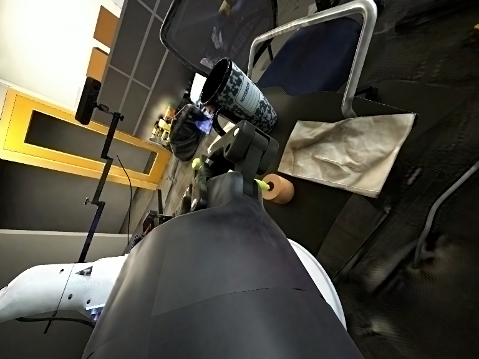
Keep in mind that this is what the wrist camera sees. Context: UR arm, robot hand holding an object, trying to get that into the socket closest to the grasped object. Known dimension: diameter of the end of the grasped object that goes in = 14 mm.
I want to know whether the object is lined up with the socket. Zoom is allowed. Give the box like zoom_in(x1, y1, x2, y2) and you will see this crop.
zoom_in(210, 130, 310, 230)
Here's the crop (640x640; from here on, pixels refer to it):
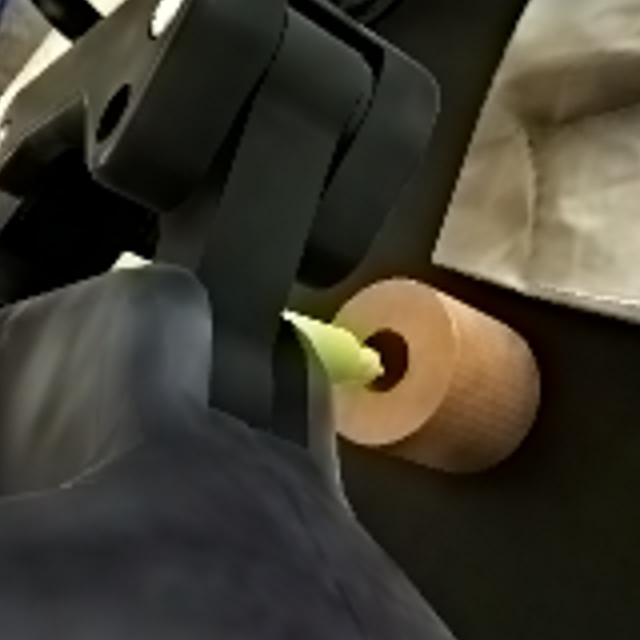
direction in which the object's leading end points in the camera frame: [0.73, 0.24, 0.65]
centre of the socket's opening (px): (381, 361)
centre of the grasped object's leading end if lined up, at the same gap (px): (378, 359)
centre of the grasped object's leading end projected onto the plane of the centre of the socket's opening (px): (385, 373)
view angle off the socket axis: 40°
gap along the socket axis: 1.6 mm
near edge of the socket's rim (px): (406, 370)
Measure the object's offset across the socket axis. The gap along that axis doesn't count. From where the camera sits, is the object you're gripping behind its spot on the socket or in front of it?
In front
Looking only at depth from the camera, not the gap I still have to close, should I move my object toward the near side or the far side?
Toward the far side.
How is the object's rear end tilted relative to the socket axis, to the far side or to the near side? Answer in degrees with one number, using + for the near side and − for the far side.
1
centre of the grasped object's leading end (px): (381, 372)
